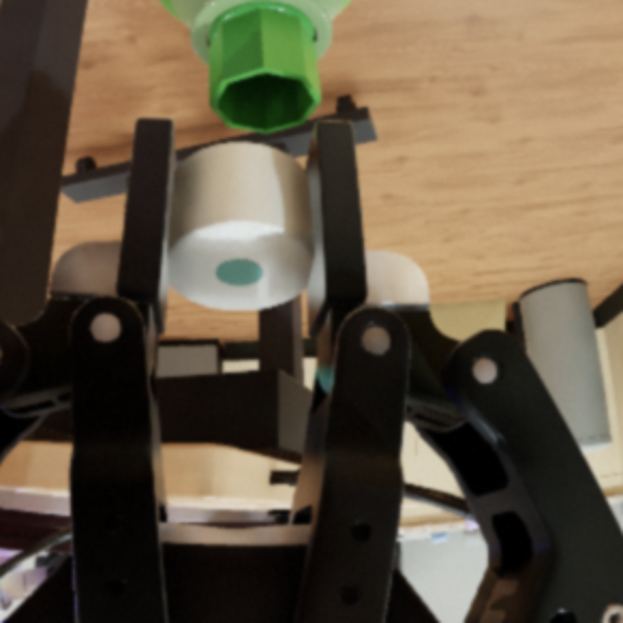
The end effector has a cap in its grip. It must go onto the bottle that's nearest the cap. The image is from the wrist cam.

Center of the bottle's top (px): [265, 103]
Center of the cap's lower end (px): [239, 190]
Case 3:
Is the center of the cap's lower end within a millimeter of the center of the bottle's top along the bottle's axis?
No
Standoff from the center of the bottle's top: 19.5 mm
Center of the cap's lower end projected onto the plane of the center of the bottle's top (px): [238, 114]
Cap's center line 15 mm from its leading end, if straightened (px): [240, 257]
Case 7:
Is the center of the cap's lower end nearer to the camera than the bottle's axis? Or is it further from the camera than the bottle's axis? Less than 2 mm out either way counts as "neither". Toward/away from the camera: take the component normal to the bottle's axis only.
Further
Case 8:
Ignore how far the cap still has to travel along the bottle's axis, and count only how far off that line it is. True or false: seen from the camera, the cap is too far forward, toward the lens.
False
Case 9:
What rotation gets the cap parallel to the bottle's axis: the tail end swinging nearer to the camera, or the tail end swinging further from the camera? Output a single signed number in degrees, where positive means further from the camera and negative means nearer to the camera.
13
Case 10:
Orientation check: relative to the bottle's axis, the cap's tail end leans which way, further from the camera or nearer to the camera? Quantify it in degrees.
13 deg nearer
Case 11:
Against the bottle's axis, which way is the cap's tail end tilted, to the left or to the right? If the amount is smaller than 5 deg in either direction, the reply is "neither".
neither
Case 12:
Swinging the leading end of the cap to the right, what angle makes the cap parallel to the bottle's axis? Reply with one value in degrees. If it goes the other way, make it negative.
0
